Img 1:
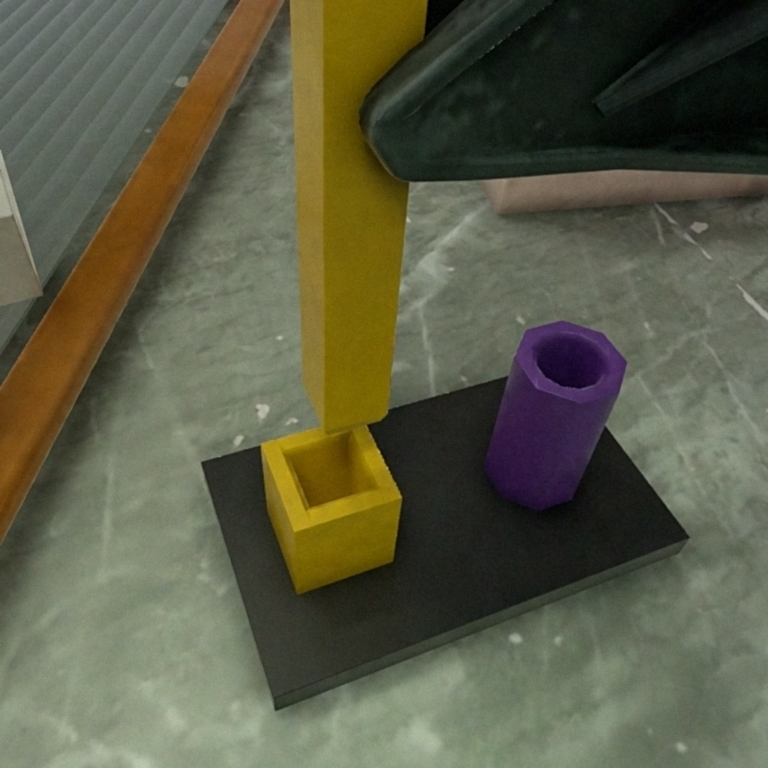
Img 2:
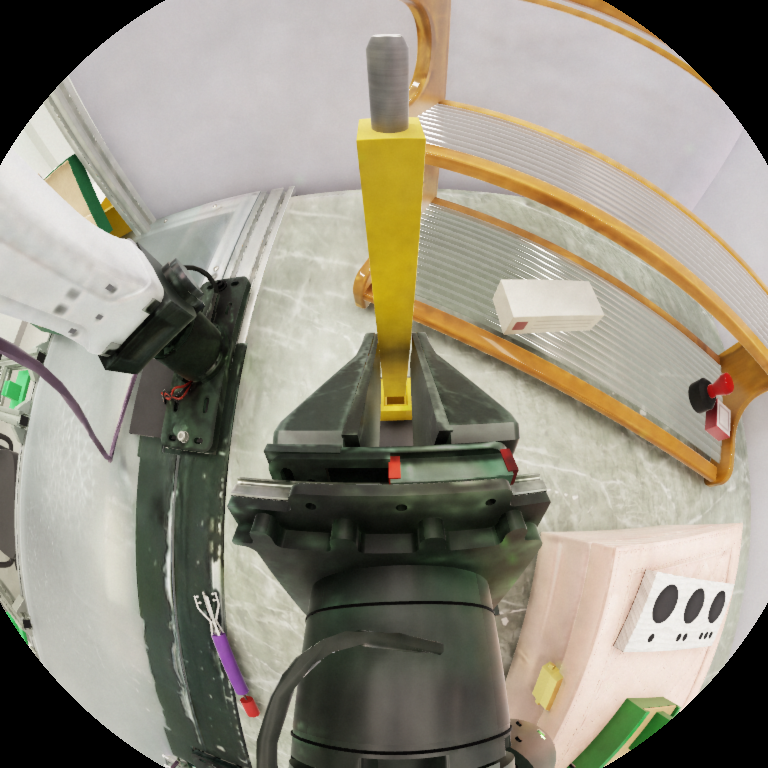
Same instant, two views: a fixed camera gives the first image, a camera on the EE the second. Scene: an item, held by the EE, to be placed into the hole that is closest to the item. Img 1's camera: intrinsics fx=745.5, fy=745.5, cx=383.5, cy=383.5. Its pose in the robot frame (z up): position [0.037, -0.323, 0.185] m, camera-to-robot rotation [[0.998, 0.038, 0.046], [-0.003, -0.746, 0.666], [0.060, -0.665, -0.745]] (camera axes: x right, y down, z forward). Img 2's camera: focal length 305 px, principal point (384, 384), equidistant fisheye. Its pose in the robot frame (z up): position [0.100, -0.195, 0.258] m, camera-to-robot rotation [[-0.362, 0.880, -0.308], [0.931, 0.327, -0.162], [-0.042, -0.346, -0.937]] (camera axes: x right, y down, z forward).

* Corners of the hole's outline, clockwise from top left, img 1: (284, 452), (350, 432), (376, 487), (306, 509)
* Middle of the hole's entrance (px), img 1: (329, 469)
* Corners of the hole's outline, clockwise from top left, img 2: (384, 384), (406, 383), (407, 404), (384, 405)
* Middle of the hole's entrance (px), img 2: (395, 394)
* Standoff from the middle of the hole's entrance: 22.1 mm
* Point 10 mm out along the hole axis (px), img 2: (395, 389)
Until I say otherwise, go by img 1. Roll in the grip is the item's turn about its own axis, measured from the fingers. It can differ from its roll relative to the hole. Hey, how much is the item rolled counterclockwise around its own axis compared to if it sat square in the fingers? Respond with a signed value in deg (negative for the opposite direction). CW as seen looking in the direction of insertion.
1
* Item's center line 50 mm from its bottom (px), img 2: (394, 356)
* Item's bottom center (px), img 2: (394, 388)
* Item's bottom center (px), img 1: (344, 407)
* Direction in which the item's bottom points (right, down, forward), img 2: [0.03, 0.35, 0.94]
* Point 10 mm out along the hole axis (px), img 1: (330, 443)
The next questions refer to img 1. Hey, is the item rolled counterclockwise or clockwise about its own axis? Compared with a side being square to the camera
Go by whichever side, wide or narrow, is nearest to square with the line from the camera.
Counterclockwise
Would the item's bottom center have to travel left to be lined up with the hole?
Yes
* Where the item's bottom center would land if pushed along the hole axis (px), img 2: (394, 397)
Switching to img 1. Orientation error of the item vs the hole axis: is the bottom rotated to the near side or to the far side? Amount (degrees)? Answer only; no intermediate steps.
0°
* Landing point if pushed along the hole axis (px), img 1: (342, 468)
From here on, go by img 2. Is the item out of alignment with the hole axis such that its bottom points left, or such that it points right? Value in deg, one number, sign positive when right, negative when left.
0
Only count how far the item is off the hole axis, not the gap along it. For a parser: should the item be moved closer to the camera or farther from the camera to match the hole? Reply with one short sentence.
It should be moved farther from the camera.
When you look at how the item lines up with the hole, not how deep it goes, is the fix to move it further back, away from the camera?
Yes
